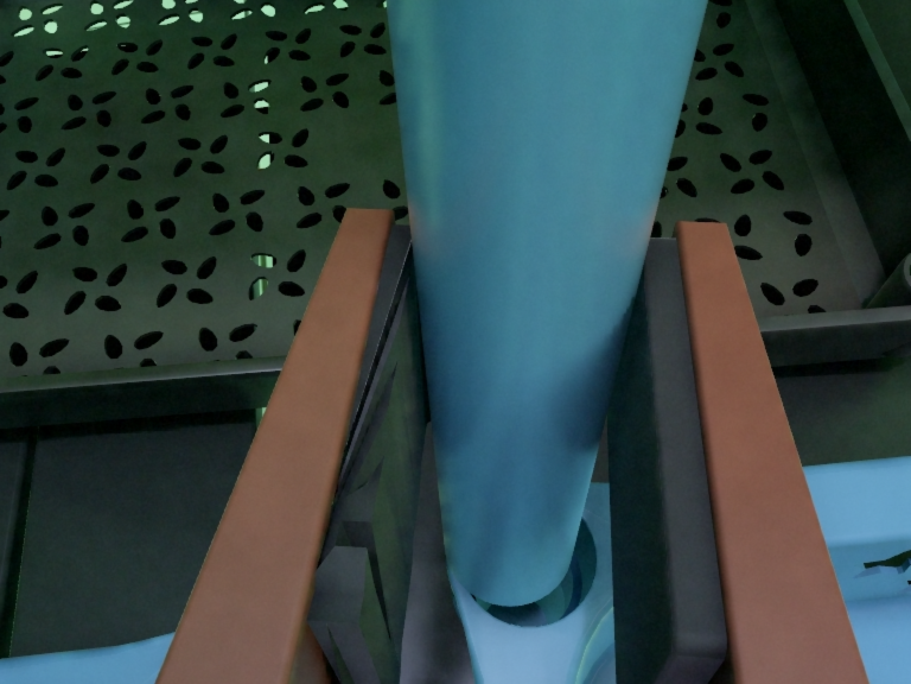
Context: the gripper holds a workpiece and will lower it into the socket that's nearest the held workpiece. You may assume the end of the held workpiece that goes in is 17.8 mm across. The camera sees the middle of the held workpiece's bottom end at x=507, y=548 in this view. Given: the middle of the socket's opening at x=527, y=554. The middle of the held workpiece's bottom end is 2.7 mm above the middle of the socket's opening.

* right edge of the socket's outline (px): x=596, y=553
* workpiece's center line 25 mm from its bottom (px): x=514, y=449
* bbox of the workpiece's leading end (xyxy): [445, 492, 571, 609]
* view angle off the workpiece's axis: 26 deg
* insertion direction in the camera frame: [0.04, 0.48, 0.88]
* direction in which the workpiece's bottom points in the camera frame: [0.02, 0.65, 0.76]
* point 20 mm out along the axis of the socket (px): x=534, y=514
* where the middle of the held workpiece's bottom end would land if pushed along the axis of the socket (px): x=507, y=553
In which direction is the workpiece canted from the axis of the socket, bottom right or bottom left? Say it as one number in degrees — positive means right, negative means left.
-1
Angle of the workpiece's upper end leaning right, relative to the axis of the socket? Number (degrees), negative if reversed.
1
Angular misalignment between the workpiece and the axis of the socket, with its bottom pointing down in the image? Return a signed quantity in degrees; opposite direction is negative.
12
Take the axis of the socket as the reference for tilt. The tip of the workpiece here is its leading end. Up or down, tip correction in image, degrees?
Up 12°
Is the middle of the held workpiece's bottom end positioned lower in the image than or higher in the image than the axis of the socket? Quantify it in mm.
0 mm
